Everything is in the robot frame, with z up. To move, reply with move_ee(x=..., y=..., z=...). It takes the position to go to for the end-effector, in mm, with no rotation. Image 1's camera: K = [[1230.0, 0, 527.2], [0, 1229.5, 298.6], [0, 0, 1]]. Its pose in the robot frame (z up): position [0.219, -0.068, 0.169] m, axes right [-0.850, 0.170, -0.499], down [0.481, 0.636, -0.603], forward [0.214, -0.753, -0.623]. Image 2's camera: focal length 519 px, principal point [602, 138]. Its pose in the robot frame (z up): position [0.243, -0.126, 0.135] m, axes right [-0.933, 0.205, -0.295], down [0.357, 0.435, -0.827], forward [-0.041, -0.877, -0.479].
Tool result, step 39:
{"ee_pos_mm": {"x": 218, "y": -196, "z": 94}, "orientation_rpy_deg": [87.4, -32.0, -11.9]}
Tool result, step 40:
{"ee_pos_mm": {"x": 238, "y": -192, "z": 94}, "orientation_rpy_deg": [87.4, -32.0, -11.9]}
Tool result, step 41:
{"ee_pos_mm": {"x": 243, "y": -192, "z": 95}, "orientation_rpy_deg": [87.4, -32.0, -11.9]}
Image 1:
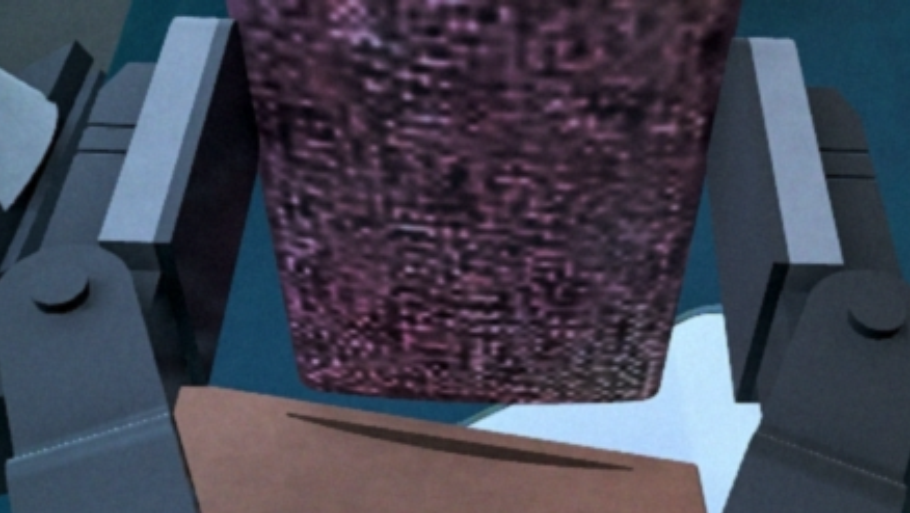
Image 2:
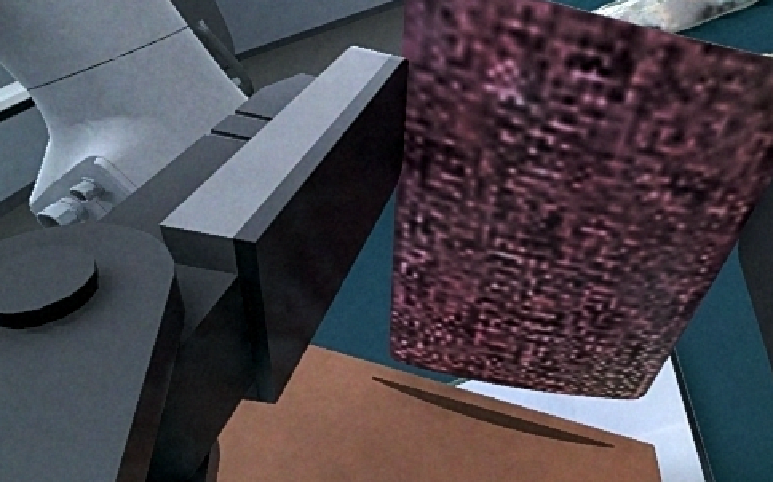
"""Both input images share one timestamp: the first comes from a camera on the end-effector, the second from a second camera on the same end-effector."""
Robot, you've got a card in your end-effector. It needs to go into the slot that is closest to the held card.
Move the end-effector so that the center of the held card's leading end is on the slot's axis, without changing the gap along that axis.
move_ee(x=243, y=-192, z=95)
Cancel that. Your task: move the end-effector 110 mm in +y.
move_ee(x=243, y=-82, z=95)
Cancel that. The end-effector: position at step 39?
{"x": 218, "y": -196, "z": 94}
